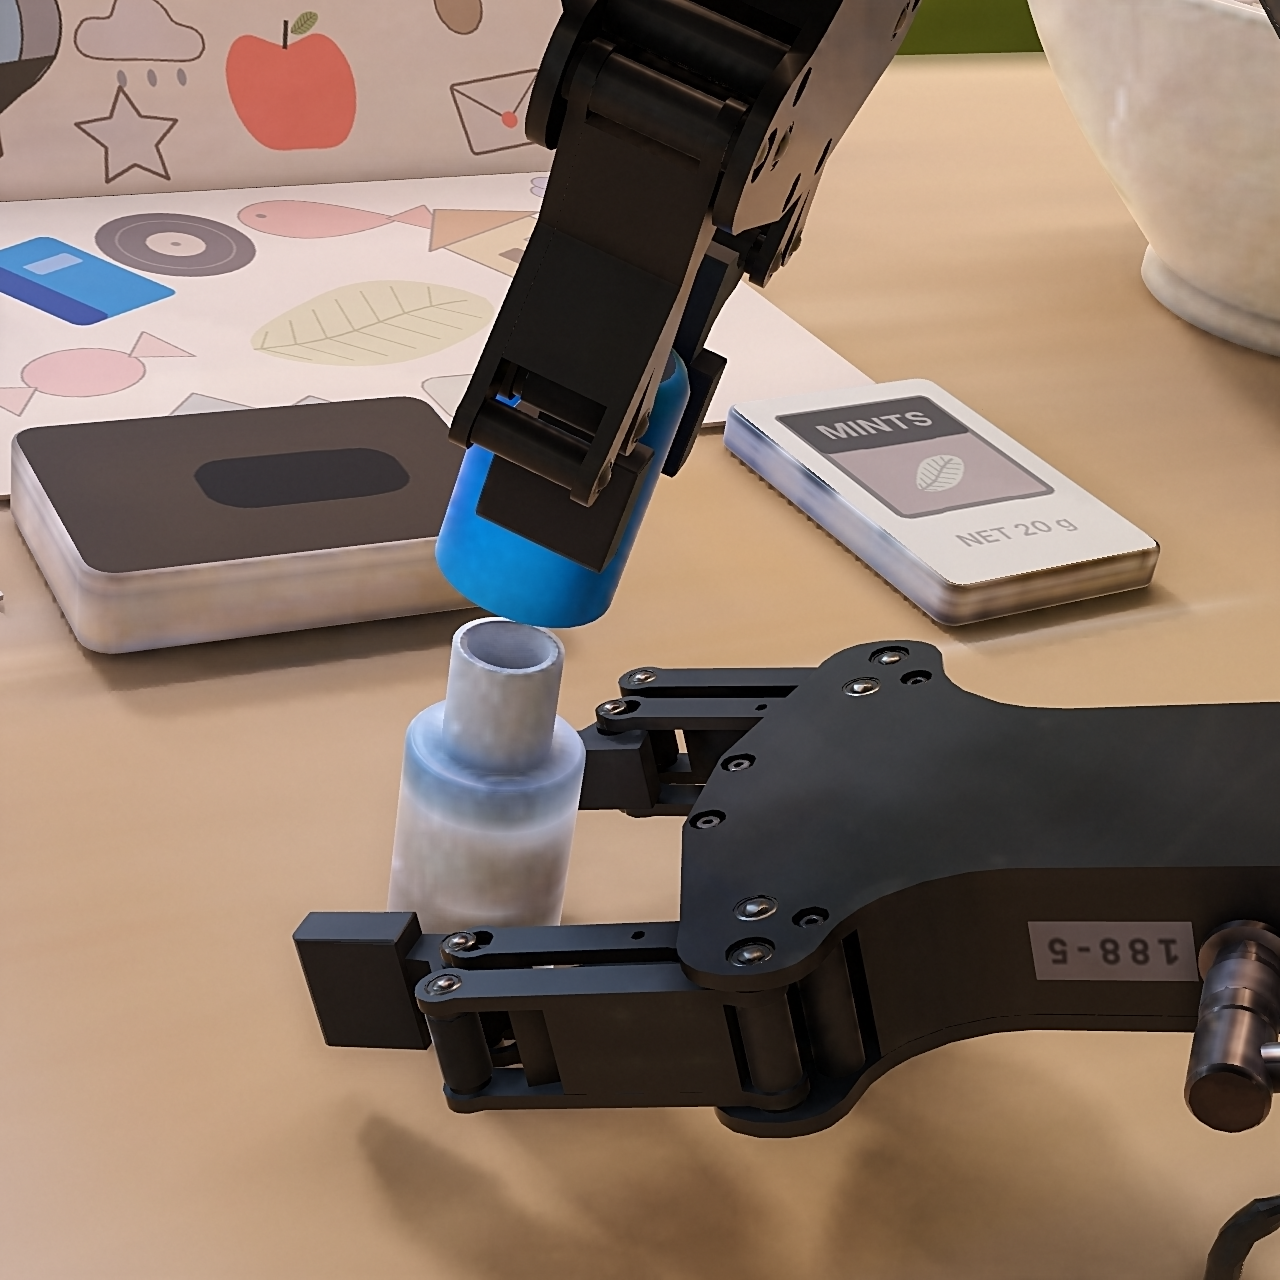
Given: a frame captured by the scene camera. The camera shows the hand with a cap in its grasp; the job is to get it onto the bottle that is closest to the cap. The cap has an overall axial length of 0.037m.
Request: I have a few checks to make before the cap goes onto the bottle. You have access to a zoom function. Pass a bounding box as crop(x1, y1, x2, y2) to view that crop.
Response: crop(350, 440, 670, 760)
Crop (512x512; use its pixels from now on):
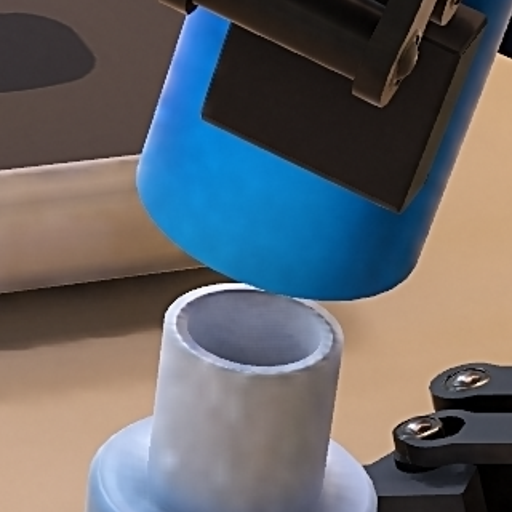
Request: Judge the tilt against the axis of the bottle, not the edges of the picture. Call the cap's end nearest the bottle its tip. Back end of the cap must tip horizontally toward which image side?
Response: Left
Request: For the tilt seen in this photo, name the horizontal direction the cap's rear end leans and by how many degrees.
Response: Right, 10°
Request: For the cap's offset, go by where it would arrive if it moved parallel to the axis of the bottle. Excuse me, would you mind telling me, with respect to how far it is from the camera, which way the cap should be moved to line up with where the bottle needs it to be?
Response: Nearer the camera
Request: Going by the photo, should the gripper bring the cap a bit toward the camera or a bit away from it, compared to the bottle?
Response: A bit toward the camera, 3.5 mm.
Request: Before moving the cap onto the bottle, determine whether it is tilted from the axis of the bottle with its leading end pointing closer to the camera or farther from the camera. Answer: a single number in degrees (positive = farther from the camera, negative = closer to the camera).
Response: 3
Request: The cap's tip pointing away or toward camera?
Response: away
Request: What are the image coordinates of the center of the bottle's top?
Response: [254, 330]
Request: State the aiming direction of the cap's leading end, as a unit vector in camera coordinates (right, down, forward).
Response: [-0.31, 0.78, 0.54]
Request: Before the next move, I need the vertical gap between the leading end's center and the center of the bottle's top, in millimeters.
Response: 10.4
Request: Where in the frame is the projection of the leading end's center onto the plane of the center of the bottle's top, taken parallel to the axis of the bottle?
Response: [265, 311]
